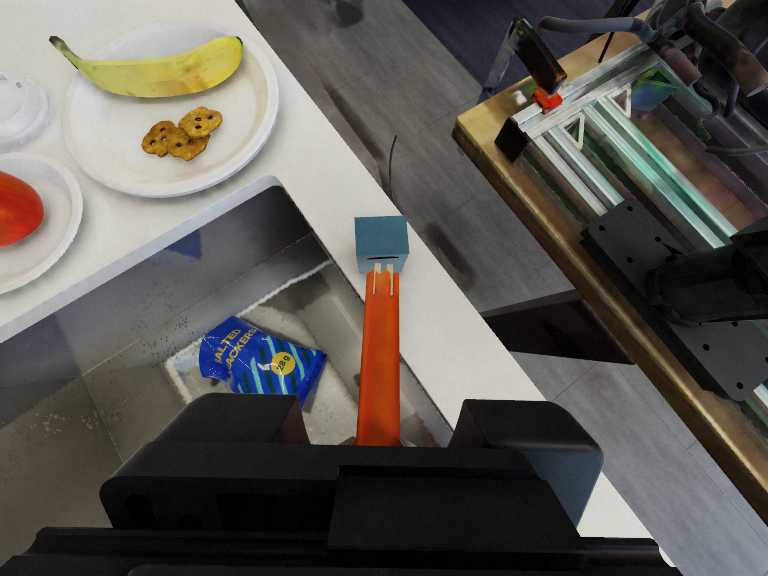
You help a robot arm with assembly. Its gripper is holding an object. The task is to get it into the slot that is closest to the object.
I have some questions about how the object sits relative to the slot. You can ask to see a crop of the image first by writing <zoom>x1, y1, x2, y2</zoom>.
<zoom>300, 180, 470, 350</zoom>
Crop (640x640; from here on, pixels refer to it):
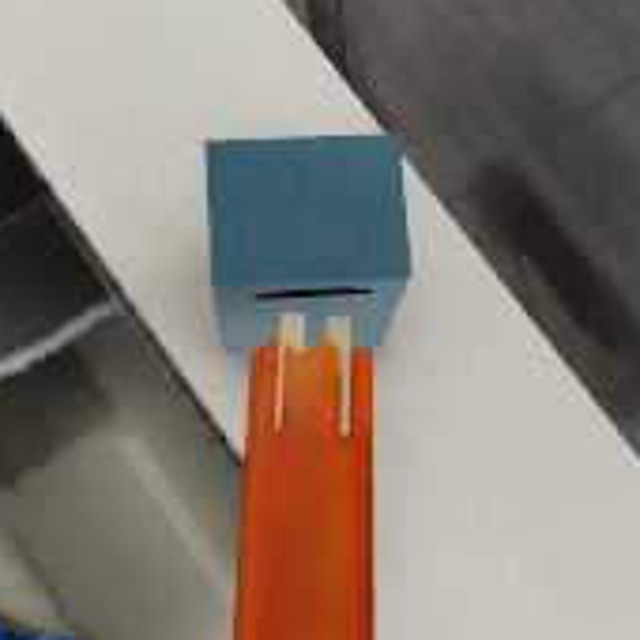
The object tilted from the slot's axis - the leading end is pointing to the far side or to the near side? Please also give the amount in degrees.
far side, 17°
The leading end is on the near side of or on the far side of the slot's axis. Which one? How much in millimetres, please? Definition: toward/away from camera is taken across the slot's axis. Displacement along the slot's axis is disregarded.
Unclear from this view: somewhere between 8.0 mm to the near side and 4.0 mm to the far side. A closer look or another angle would help.
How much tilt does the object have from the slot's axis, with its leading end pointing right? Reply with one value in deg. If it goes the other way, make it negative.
5
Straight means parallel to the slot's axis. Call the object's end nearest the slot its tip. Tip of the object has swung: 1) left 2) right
2
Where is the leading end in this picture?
(315, 318)
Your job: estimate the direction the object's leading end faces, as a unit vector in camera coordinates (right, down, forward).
[0.03, -0.88, 0.47]
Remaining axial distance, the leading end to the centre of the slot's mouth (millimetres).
7.1 mm
